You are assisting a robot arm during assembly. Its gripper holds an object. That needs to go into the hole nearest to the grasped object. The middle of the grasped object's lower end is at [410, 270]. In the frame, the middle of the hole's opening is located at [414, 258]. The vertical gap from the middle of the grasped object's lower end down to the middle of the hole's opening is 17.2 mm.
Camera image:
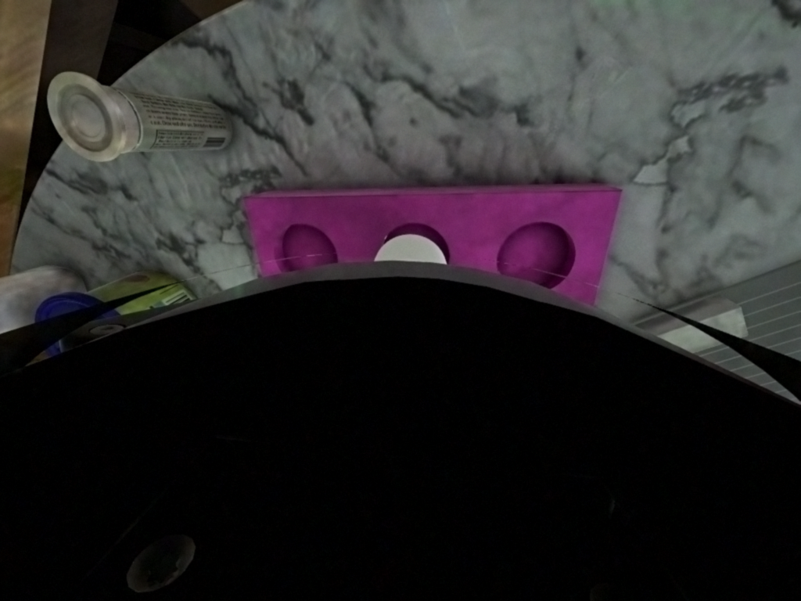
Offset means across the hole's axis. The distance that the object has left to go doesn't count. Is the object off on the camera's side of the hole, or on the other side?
the other side

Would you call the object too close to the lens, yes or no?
No

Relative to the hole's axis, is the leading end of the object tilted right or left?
left

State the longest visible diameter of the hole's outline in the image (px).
70

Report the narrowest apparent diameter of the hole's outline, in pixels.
67

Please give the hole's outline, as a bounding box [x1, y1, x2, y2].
[379, 222, 449, 290]

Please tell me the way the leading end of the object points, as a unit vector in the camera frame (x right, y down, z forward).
[0.05, -0.44, 0.90]

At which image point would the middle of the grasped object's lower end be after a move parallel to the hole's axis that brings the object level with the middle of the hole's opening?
[413, 260]

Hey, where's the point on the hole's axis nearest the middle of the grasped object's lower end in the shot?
[410, 267]

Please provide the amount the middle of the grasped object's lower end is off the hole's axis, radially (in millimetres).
2
